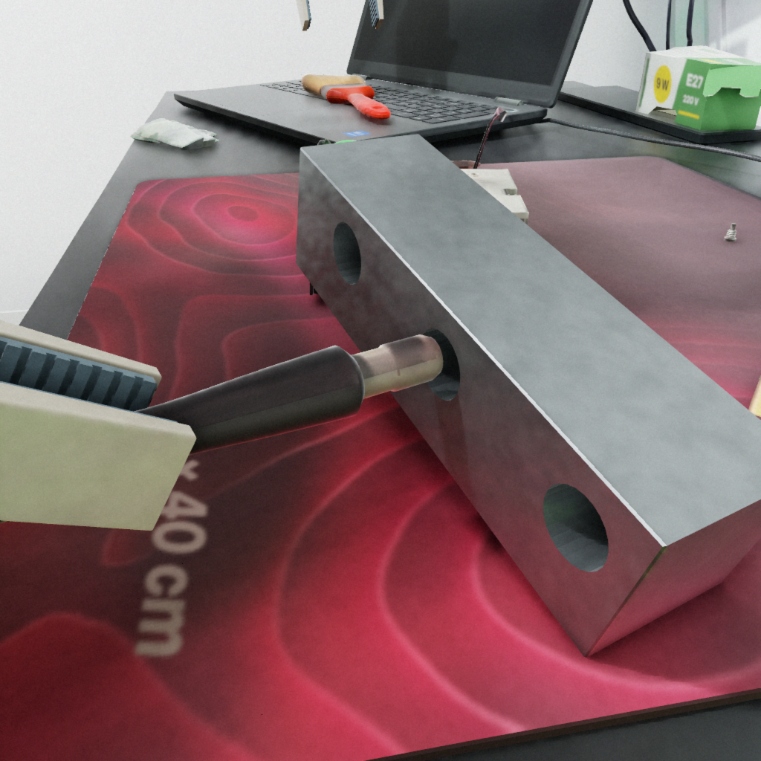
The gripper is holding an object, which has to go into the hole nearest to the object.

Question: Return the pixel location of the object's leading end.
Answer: [432, 355]

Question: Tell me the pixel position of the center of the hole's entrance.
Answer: [438, 364]

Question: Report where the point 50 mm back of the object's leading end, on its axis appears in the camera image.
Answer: [227, 412]

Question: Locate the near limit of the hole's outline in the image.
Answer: [457, 359]

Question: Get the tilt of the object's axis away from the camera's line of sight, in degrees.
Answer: 61°

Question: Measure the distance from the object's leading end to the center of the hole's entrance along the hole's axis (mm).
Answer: 1.9 mm

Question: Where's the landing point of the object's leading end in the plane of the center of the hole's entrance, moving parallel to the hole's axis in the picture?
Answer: [439, 353]

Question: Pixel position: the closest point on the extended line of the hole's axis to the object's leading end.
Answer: [432, 366]

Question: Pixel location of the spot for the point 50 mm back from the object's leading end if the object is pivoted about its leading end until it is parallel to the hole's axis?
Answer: [226, 411]

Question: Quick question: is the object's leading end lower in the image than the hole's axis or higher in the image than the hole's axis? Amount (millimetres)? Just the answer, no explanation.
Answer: higher, 2.5 mm

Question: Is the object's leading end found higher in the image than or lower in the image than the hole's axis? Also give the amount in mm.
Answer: higher, 2.5 mm

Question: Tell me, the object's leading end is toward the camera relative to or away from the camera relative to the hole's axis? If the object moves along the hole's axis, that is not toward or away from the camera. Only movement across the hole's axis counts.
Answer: toward

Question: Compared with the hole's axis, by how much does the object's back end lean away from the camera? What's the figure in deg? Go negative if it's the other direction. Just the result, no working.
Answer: 0

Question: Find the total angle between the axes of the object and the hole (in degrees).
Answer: 0°
